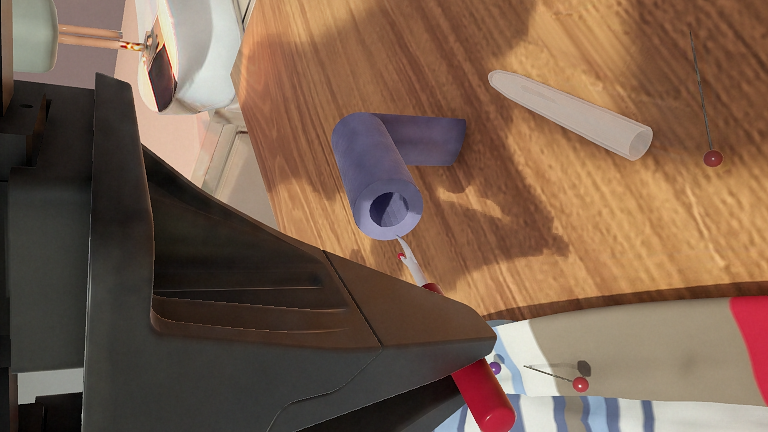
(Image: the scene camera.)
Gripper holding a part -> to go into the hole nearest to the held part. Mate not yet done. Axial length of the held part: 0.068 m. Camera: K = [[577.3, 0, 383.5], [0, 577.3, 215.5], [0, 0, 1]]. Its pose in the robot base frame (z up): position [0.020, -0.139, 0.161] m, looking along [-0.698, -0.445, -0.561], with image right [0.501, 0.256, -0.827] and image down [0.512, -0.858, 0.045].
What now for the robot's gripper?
Tilt the part's back end 3° left and 3° to the far side, pivoting on its leading end. Then guide it straight in.
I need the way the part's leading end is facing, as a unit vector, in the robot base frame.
[-0.95, -0.07, -0.31]
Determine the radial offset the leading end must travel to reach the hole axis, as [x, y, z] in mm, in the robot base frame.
[0.3, -0.4, -0.9]
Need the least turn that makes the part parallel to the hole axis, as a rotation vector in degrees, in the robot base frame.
[1, -1, -4]
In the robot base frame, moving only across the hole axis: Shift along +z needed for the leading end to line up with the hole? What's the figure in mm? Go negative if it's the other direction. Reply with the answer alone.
-0.9
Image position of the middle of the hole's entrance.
(389, 210)
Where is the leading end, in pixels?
(396, 234)
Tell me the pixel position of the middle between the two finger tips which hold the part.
(477, 355)
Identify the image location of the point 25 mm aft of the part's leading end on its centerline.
(424, 284)
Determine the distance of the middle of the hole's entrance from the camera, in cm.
16.8 cm
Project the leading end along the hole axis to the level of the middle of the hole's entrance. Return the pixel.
(386, 208)
